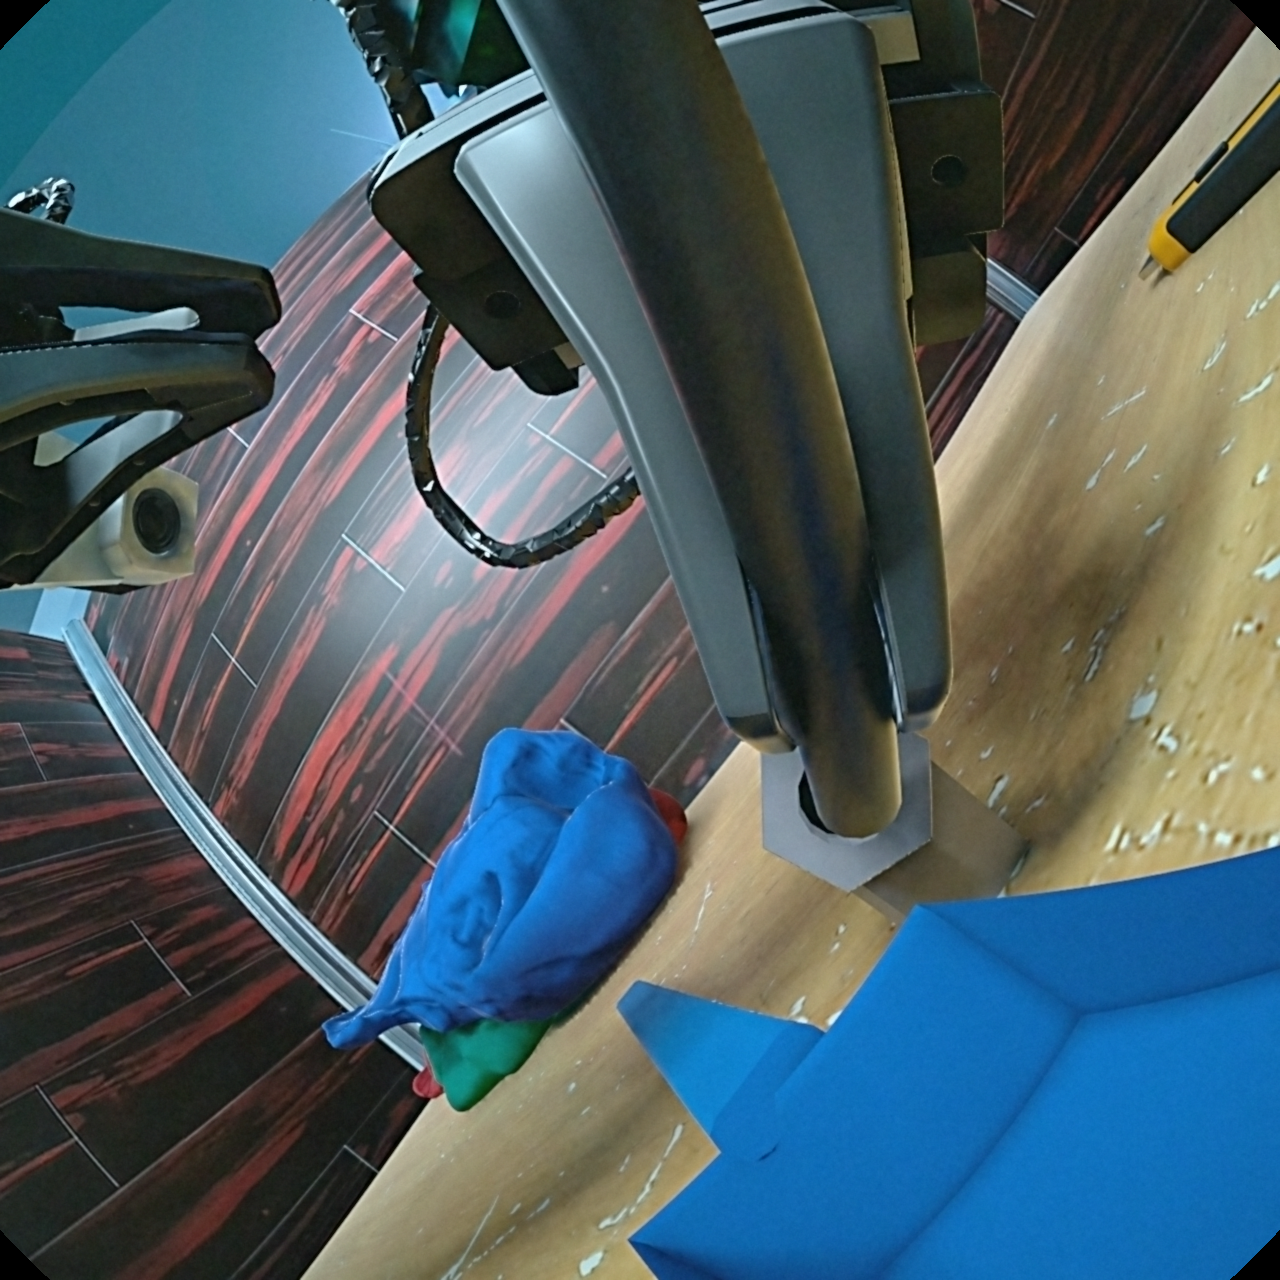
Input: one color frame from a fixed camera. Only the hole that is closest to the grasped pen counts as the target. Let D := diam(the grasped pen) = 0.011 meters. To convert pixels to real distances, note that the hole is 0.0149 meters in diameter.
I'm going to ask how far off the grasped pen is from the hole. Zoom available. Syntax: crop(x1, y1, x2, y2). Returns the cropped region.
crop(570, 490, 1180, 1100)
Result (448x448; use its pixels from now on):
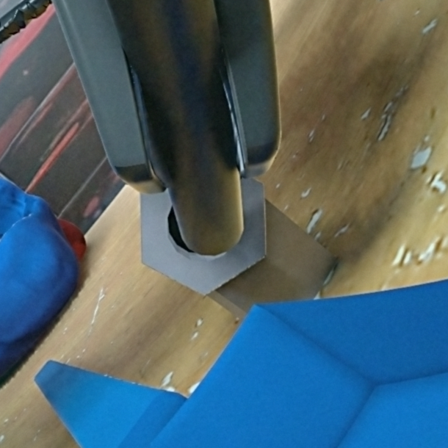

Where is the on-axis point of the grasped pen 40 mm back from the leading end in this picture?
[171, 41]

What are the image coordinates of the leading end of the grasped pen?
[212, 231]

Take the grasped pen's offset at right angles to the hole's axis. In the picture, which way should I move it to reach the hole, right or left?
left

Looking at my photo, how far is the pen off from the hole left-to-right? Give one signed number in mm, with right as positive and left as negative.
+1 mm

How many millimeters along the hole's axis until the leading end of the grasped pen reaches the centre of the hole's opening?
Unclear from nearly end-on: about 1 to 12 mm. A look from the side would settle it.

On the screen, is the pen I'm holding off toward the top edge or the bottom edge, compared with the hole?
bottom

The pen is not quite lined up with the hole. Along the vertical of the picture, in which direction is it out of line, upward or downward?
Downward

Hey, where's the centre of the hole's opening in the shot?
[203, 224]

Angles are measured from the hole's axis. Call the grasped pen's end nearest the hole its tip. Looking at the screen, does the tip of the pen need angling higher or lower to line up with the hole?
Higher

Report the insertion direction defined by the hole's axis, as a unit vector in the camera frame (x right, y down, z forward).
[0.27, 0.19, 0.94]

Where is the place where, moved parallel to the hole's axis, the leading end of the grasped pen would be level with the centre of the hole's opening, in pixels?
[208, 227]
